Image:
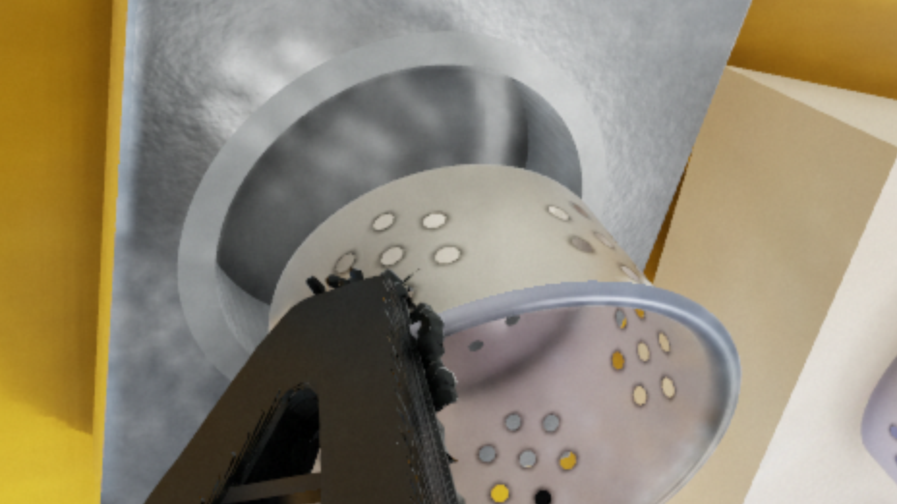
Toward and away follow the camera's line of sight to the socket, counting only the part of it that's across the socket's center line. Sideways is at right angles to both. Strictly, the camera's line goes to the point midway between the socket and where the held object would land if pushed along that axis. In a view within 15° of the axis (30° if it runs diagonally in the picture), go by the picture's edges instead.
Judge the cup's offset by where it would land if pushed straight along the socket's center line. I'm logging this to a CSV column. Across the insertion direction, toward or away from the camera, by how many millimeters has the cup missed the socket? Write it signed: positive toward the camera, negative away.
-8.7

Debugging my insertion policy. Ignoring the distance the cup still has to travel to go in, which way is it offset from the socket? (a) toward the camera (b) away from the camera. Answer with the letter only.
b

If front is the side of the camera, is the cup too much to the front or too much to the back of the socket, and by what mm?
Too much to the back, 8.7 mm.

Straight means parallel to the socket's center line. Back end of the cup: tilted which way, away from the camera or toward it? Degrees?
Away from the camera, 2°

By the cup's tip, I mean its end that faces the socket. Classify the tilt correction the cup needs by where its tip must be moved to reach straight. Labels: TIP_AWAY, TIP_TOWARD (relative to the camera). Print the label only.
TIP_AWAY

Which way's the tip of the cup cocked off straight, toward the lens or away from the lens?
Toward

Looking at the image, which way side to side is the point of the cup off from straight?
Right

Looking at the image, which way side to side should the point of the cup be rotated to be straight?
Left

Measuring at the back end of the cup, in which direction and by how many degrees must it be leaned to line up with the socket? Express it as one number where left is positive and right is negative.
-10°
